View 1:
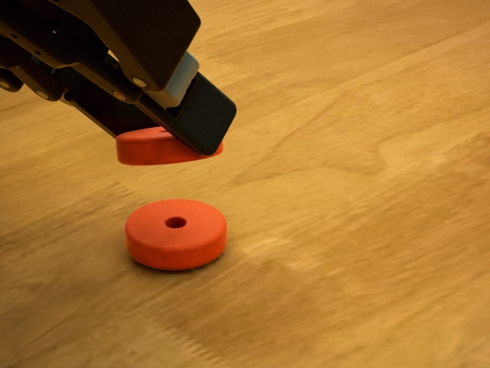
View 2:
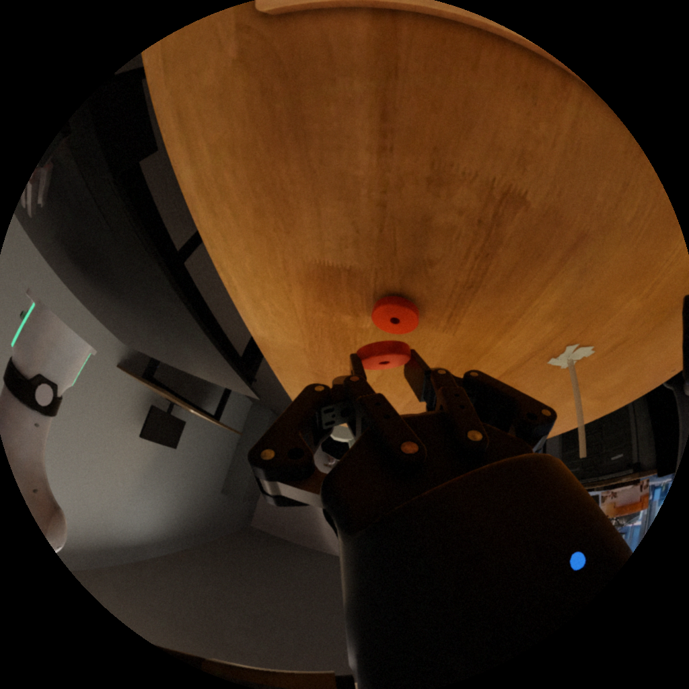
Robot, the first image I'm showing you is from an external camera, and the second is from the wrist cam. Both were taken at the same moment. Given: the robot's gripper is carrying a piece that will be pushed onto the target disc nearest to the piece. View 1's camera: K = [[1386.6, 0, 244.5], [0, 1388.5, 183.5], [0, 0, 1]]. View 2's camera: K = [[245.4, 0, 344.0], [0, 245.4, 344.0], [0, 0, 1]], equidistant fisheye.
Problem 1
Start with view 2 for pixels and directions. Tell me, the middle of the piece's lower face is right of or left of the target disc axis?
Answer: left
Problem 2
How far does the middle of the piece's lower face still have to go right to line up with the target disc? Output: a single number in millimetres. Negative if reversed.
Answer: 4.8
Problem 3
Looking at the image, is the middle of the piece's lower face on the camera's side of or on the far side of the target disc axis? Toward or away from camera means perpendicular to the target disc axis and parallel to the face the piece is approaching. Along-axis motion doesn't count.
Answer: camera's side
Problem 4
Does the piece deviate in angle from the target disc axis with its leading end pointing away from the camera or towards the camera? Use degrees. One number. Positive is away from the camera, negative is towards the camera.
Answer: -11
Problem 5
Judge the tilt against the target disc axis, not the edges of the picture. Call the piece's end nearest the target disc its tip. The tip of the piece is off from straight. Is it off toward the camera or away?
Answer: toward
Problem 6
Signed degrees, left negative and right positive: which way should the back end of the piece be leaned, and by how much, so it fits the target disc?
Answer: -17°
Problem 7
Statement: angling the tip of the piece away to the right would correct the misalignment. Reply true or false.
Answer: true
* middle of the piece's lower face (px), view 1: [171, 157]
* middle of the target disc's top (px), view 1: [175, 222]
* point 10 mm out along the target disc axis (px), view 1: [174, 198]
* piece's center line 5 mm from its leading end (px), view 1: [169, 143]
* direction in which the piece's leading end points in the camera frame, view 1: [0.10, 0.98, 0.15]
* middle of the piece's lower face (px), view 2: [382, 349]
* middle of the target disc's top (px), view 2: [394, 321]
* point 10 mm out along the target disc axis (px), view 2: [392, 331]
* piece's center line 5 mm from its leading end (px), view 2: [383, 356]
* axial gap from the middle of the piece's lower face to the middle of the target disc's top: 30.5 mm
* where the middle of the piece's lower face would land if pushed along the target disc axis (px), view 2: [389, 315]
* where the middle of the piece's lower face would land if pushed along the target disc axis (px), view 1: [174, 232]
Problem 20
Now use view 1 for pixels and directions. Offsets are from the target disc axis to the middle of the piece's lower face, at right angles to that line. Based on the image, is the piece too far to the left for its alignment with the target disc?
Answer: Yes
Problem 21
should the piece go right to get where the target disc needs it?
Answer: yes
